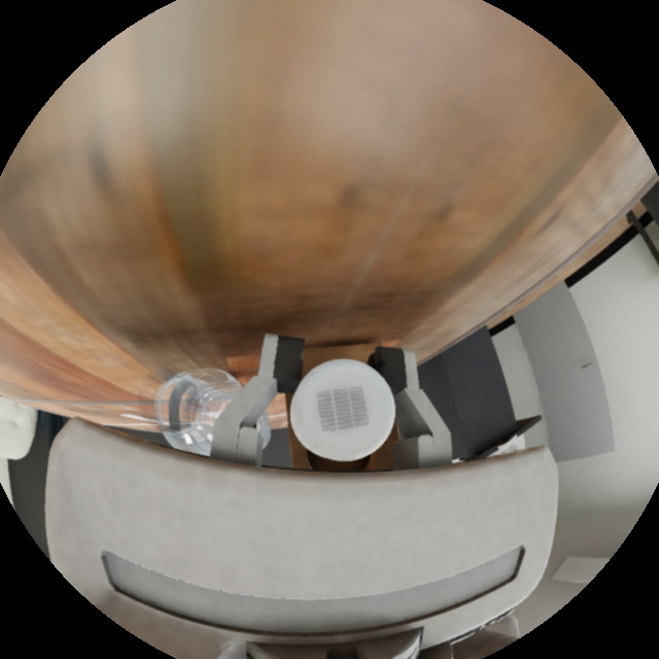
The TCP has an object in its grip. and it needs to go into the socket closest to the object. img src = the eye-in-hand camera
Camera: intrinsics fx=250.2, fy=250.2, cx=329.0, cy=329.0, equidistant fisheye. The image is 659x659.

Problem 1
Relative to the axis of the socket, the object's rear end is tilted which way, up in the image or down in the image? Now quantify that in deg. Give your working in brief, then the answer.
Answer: Leading end at [335, 413]
10 mm back along its center line: [341, 411]
If it were straight, that would be at [339, 411]
The difference has a component of 0.4 px up in the image
At about 2.96 px/mm, that's 0.4 / 2.96 = 0.1 mm
Its rear end leans asin(0.1 / 10) = 1° that way, so its leading end points down in the image
Final answer: Up, 1°
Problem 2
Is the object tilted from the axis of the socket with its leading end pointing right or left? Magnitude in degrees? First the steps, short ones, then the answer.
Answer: Leading end at [335, 413]
10 mm back along its center line: [341, 411]
If it were straight, that would be at [339, 411]
The difference has a component of 2.1 px right
At about 2.99 px/mm, that's 2.1 / 2.99 = 0.7 mm
Its rear end leans asin(0.7 / 10) = 4° that way, so its leading end points left
Final answer: Left, 4°
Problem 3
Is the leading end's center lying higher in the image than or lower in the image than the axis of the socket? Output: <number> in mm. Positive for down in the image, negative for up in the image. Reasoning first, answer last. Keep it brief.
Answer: Leading end at [335, 413], socket at [342, 452]
Gap along the axis ≈ 34.3 mm
Pushed straight in, it lands at [327, 418]
Its miss has a component of 33.7 px up in the image
Scale that way ≈ 1.95 px/mm
Offset = 33.7 / 1.95 = 17.3 mm
Final answer: -17.3
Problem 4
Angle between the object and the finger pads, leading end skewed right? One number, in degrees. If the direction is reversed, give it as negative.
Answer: 0
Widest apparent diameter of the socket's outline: 71 px
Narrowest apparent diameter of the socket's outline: 68 px
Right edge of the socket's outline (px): [377, 450]
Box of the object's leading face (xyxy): [290, 370, 377, 457]
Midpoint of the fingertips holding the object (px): [339, 345]
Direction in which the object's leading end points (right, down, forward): [-0.17, 0.41, 0.90]
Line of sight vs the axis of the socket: 10°
